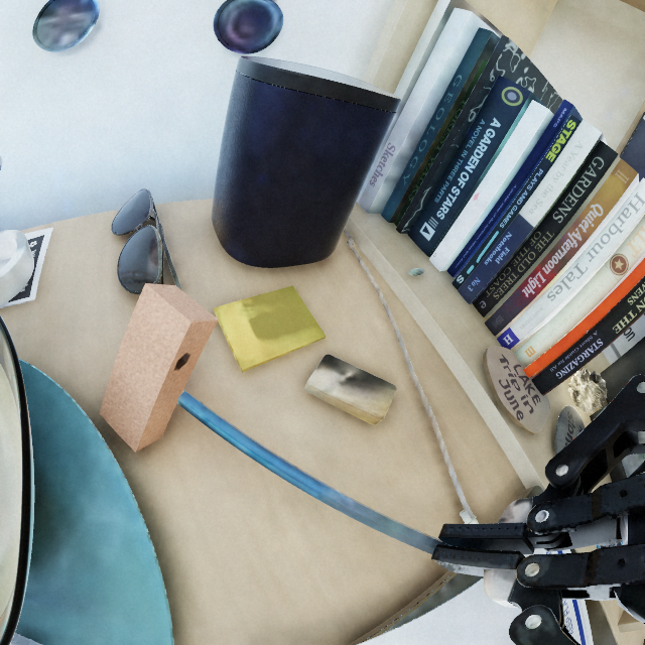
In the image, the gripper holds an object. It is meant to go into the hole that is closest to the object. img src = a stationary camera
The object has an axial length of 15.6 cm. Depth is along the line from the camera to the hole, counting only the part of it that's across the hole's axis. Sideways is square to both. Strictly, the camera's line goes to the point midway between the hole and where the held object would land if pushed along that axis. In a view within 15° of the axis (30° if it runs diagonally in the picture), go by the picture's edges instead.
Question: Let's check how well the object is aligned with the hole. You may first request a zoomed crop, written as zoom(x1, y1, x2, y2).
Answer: zoom(120, 310, 240, 430)
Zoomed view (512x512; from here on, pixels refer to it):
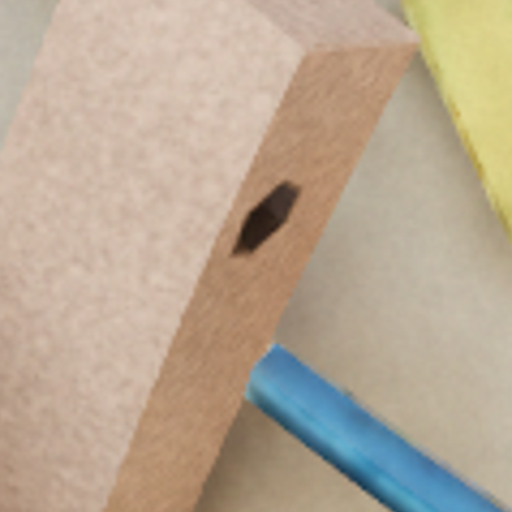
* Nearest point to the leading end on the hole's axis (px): (327, 270)
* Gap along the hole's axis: 9 mm
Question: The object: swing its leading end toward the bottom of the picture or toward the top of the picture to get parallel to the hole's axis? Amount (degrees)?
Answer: Up, 3°
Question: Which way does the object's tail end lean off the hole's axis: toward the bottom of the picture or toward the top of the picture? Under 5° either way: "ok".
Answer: ok
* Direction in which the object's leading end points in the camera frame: [-0.86, -0.48, 0.19]
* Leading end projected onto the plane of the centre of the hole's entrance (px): (206, 314)
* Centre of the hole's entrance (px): (266, 218)
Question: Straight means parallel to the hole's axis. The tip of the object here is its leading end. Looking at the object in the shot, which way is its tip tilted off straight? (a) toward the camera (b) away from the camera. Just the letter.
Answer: b
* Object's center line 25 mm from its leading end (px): (448, 506)
